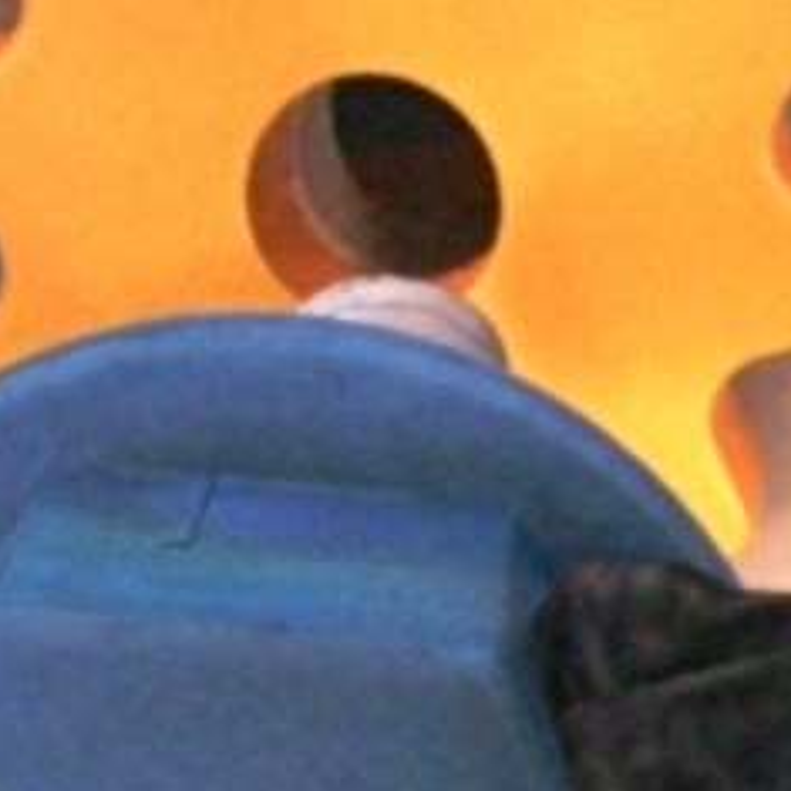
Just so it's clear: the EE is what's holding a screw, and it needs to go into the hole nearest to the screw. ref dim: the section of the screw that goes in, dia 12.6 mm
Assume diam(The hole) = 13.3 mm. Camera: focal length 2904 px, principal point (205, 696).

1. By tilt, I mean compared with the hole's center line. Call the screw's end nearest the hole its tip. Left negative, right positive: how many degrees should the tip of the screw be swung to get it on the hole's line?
7°
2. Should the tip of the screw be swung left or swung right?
It should be swung right.
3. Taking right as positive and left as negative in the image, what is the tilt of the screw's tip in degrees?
-7°
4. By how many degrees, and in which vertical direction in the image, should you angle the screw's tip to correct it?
2° up
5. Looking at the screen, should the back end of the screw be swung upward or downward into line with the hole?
downward
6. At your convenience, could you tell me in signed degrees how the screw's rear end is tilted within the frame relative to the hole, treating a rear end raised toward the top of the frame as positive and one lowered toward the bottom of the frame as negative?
+2°
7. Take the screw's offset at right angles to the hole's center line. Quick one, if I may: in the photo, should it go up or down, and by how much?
Up, 3.8 mm
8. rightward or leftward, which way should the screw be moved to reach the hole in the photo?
leftward
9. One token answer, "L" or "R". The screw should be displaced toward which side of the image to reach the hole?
L
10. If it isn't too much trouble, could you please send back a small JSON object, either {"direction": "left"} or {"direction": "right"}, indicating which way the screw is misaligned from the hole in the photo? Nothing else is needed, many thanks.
{"direction": "right"}
